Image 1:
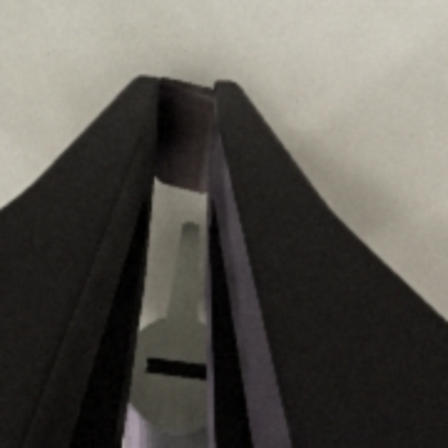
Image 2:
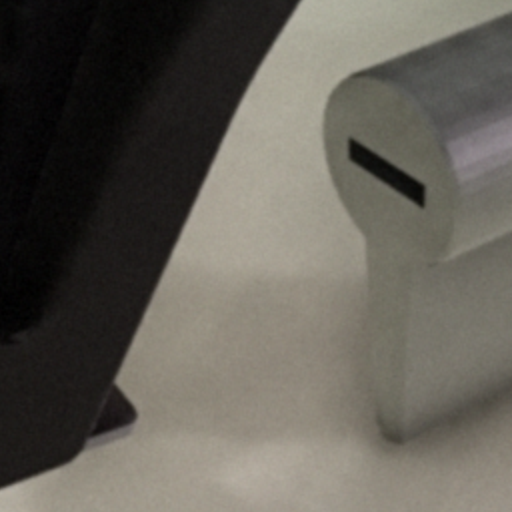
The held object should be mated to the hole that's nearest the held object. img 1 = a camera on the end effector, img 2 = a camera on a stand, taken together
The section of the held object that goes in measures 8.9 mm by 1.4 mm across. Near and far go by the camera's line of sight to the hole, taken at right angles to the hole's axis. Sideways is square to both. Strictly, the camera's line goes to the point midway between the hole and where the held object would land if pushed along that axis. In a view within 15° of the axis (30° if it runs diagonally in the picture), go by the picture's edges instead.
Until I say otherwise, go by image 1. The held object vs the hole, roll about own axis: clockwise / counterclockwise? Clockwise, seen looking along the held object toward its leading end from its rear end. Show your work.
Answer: Across its leading end, its midline runs from (156, 177) to (209, 193)
Matched to the hole, that would run from (154, 182) to (210, 188)
So it's rolled about 13° clockwise
So: clockwise
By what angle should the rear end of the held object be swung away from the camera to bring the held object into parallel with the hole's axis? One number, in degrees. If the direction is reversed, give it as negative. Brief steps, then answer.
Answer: Leading end at (182, 185)
20 mm back along its center line: (184, 86)
If it were straight, that would be at (184, 73)
The difference has a component of 11.6 px toward the camera
At about 4.29 px/mm, that's 11.6 / 4.29 = 2.7 mm
Its rear end leans asin(2.7 / 20) = 8° that way, so its leading end points away from the camera
So: +8
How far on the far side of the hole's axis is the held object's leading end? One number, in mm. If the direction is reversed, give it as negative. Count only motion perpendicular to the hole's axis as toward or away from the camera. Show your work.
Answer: Image 1: leading end at (182, 185), hole at (177, 368)
Image 2: leading end at (115, 389), hole at (385, 172)
Let g be the gap along the axis, d the offset away from image 1's camera, and s the offset to the right in image 1
s ≈ 0.2 mm
In image 1 it looks 22.7 mm out along the axis: 0.52 g + 0.85 d = 22.7
In image 2 it looks 26.7 mm out along the axis: 0.84 g + 0.32 d + 0.45 s = 26.7
Solving: g = 28.0 mm, d = 9.6 mm
So: +9.6
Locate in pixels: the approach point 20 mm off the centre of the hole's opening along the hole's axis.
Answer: (179, 278)
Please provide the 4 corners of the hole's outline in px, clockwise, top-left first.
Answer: (147, 357), (209, 365), (208, 380), (145, 372)
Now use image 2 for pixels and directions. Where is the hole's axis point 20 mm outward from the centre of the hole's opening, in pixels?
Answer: (192, 254)
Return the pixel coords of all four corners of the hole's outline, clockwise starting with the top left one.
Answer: (348, 136), (425, 185), (424, 209), (348, 159)
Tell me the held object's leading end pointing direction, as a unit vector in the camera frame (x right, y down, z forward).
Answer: [0.87, -0.16, 0.47]
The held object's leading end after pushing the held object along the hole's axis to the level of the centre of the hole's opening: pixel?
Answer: (388, 265)
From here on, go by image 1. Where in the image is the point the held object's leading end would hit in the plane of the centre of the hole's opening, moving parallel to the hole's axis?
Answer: (180, 312)
